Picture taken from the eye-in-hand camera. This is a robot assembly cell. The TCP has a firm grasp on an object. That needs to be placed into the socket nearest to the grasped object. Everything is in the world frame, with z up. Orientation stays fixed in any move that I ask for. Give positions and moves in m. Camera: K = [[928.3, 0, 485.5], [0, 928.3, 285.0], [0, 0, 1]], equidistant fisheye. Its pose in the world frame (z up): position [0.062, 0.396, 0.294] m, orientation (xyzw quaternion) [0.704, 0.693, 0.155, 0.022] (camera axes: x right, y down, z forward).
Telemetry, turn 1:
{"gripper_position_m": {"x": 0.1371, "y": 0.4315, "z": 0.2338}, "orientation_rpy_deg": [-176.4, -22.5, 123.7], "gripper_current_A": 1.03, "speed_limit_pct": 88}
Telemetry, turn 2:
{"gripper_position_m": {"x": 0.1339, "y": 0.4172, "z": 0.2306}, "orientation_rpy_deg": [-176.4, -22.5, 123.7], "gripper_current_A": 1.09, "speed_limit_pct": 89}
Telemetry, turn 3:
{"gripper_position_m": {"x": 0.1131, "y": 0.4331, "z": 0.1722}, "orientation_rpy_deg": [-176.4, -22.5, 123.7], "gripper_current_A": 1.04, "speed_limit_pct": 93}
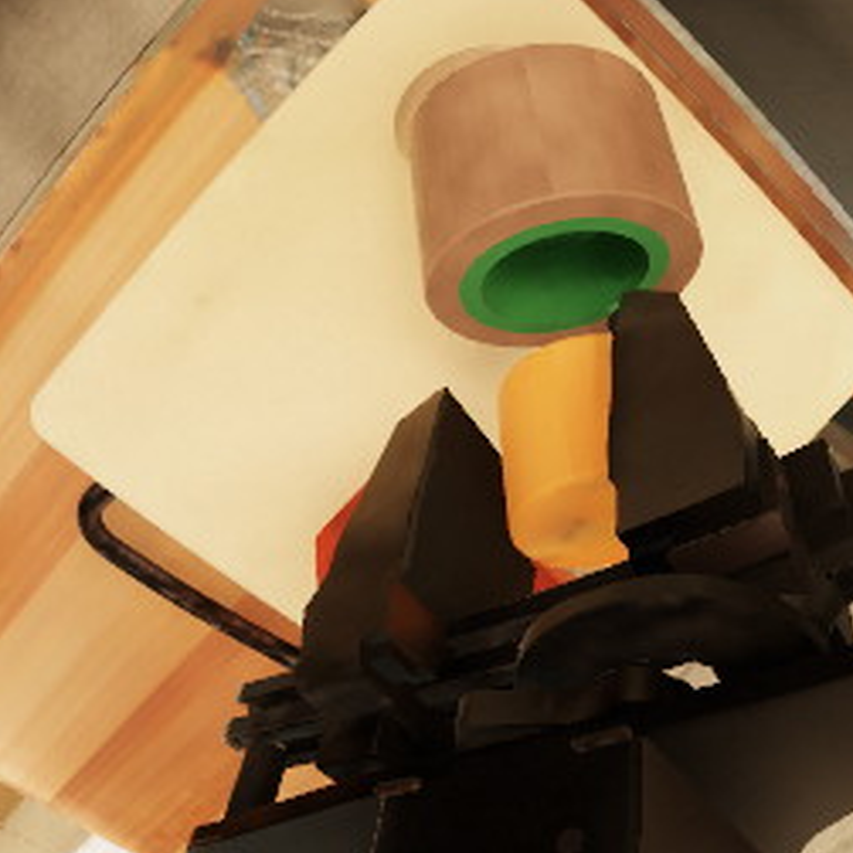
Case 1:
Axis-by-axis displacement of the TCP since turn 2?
{"x": -0.0208, "y": 0.0159, "z": -0.0584}

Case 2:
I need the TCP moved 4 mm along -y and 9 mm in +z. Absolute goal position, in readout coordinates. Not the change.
{"x": 0.1131, "y": 0.4291, "z": 0.1812}
